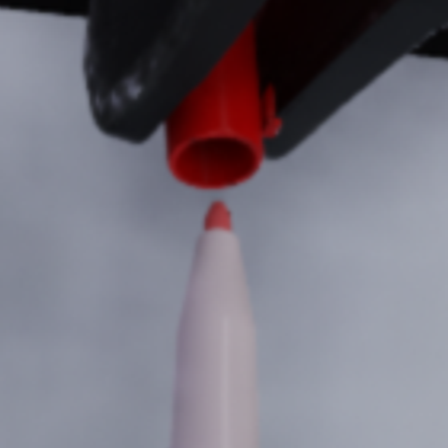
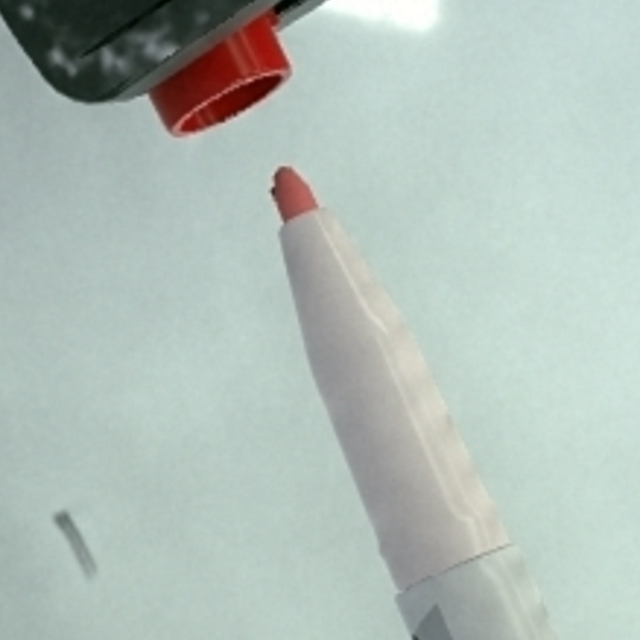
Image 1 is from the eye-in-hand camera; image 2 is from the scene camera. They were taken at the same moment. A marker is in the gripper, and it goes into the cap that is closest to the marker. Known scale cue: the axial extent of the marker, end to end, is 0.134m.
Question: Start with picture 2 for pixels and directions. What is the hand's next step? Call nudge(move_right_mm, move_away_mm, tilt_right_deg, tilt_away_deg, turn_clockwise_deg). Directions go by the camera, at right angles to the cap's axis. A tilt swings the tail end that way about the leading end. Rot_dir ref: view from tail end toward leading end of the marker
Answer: nudge(-1.1, 2.0, 4, 3, 0)
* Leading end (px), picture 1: (218, 203)
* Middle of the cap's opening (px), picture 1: (215, 162)
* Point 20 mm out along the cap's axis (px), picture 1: (228, 331)
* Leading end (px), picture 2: (280, 168)
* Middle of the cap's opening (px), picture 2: (231, 103)
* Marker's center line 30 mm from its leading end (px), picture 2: (439, 536)
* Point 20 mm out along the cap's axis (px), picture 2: (351, 338)
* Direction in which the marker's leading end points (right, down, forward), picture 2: [-0.39, -0.92, 0.06]
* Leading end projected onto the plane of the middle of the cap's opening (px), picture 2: (241, 91)
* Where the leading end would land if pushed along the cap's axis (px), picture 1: (214, 149)

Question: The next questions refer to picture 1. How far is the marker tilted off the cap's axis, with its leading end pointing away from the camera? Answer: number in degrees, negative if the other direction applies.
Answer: 0.6

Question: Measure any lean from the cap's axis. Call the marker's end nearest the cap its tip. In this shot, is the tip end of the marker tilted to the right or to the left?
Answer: It's tilted to the right.

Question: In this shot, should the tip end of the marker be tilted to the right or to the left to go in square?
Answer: It should be tilted to the left.
